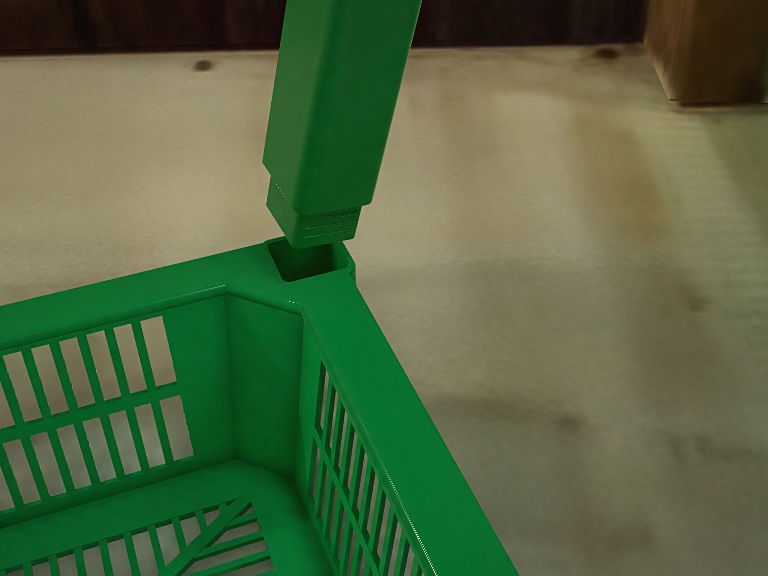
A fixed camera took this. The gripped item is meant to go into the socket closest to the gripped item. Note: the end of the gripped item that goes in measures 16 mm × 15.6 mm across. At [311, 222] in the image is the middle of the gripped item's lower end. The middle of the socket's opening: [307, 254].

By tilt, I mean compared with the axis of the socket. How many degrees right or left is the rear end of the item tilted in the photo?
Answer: 13° right.
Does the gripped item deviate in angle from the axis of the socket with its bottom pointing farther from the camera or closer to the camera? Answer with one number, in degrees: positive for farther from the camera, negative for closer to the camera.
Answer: 4
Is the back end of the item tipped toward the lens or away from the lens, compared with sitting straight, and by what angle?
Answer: Toward the lens, 4°
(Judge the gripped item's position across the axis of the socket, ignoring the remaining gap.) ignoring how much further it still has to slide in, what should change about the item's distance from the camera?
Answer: make it farther
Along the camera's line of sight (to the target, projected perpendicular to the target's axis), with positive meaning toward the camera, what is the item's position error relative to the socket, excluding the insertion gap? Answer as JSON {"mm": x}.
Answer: {"mm": 5}
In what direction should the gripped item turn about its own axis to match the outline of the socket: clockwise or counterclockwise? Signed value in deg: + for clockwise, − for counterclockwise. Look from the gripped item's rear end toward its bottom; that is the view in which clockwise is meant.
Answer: 7
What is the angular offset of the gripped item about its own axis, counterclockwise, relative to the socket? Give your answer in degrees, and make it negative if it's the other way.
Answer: 7
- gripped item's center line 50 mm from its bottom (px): [351, 23]
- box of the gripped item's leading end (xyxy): [265, 196, 357, 250]
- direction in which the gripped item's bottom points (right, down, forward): [-0.20, 0.72, 0.66]
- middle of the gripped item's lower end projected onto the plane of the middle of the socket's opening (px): [315, 267]
